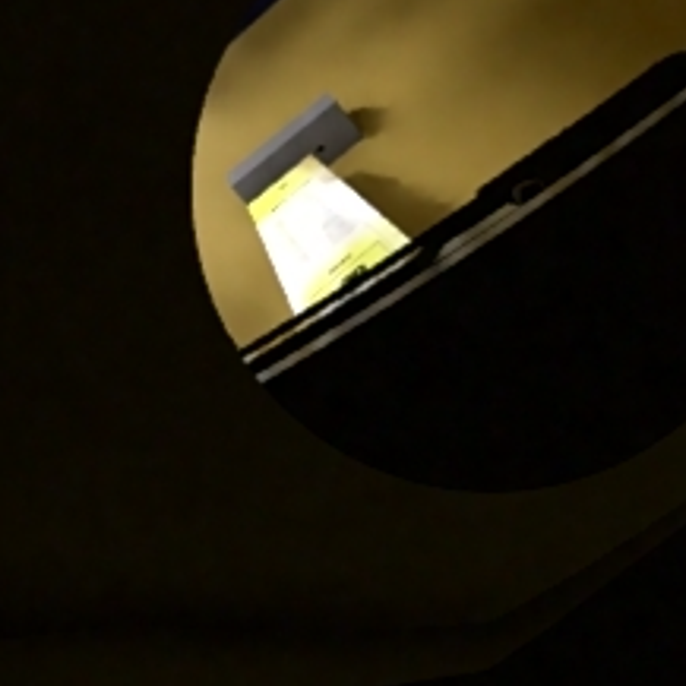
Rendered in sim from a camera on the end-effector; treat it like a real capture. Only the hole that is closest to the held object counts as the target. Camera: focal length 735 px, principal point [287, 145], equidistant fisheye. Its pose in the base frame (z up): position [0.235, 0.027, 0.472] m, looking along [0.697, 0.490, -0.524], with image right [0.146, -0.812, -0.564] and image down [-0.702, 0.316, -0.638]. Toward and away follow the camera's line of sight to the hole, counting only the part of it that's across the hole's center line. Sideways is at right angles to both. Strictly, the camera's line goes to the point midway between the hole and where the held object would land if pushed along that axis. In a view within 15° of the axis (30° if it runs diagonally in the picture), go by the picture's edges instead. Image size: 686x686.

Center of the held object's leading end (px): [280, 181]
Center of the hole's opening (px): [292, 171]
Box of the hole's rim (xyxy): [259, 144, 325, 199]
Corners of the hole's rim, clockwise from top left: [259, 195], [321, 144], [325, 148], [262, 199]
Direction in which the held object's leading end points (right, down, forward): [-0.14, -0.14, 0.98]
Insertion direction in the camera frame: [-0.14, -0.23, 0.96]
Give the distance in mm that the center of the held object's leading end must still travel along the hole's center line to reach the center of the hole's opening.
Unclear at this size: roughly 0 to 23 mm. A closer look would settle it.
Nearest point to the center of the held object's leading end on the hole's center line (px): [296, 179]
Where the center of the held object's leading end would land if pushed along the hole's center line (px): [276, 174]
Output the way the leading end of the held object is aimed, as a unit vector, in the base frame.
[0.76, 0.55, -0.35]
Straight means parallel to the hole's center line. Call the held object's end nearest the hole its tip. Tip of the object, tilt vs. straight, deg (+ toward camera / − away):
-5°
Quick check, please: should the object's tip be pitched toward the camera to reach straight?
Yes
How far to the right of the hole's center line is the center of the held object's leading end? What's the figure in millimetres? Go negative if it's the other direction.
-7.1
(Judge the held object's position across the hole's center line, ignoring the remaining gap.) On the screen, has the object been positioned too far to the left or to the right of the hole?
It has been positioned too far to the left.
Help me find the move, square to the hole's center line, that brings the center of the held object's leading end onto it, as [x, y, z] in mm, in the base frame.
[2.4, -5.9, -3.9]
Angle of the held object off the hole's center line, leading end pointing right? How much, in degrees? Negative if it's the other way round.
-3
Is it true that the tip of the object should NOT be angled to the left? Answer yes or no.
yes
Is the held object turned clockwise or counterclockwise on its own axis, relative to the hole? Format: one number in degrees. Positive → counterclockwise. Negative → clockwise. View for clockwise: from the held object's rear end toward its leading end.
0
